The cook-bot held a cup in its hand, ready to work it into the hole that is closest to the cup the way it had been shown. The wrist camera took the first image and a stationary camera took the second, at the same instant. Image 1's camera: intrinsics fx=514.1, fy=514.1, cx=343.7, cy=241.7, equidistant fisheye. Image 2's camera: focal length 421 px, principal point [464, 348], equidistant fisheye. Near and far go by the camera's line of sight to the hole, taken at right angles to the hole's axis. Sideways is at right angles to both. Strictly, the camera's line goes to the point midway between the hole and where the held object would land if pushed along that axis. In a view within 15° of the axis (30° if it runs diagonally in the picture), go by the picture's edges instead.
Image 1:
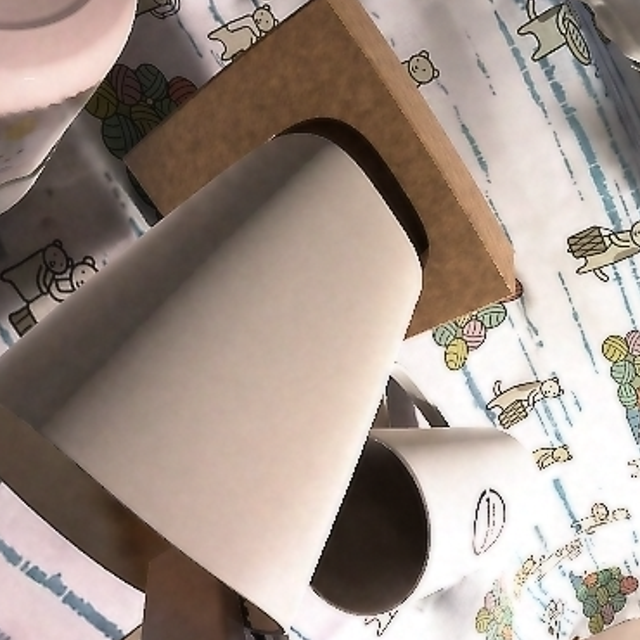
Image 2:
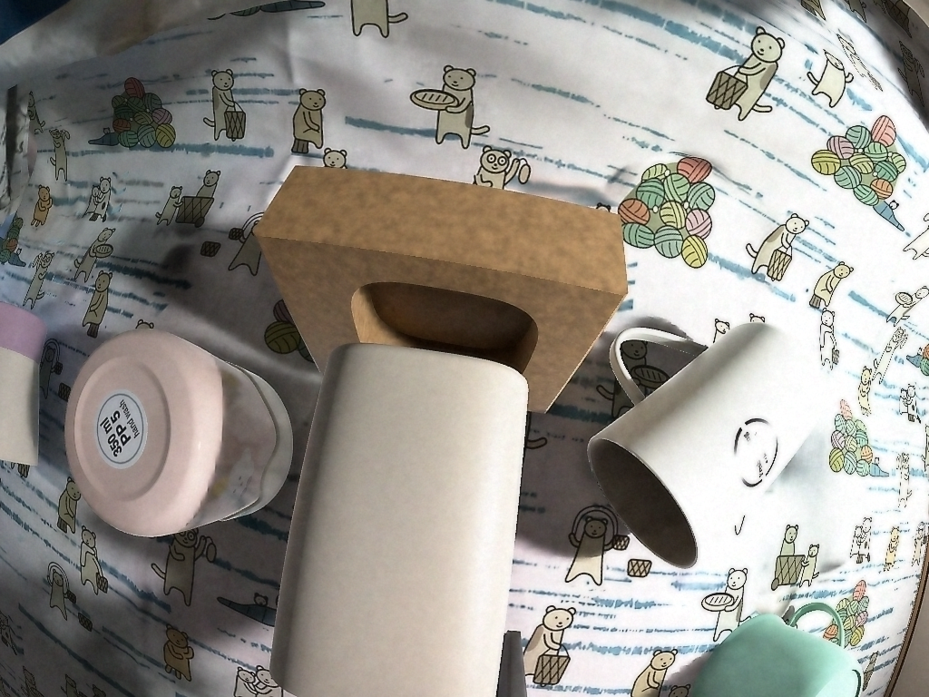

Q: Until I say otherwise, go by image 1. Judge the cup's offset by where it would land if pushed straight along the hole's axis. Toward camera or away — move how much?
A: 4 mm away from the camera.

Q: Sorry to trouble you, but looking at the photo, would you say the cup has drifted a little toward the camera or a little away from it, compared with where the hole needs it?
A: toward

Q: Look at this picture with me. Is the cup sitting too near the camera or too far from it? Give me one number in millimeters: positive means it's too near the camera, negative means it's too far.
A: +4 mm

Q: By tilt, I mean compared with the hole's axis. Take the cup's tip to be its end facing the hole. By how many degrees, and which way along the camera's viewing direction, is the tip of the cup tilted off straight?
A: 8° toward the camera

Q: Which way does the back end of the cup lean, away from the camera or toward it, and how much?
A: Away from the camera, 8 degrees.

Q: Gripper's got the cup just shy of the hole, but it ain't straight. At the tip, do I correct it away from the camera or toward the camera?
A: Away
